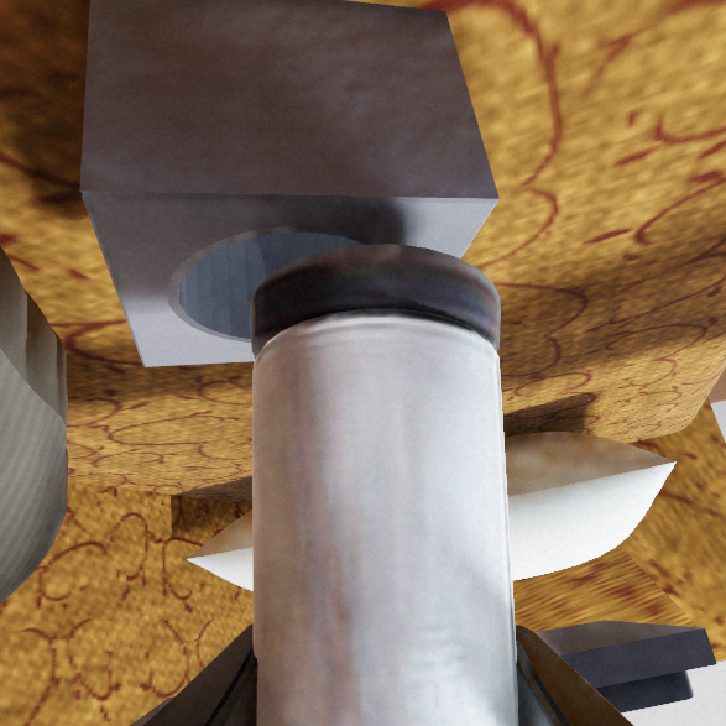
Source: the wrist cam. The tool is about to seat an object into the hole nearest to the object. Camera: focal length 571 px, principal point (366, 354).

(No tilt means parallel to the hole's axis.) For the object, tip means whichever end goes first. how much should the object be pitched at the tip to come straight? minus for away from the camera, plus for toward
+5°
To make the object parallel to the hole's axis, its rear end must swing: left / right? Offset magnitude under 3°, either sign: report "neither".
Right
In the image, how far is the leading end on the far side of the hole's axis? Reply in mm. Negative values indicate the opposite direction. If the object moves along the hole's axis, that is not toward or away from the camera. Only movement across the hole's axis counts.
-18.0
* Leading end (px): (374, 320)
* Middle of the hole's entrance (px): (289, 295)
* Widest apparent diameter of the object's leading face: 251 px
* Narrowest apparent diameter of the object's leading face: 130 px
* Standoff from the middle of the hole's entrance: 17.8 mm
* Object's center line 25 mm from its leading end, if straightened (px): (396, 449)
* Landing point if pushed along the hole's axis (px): (361, 241)
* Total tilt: 8°
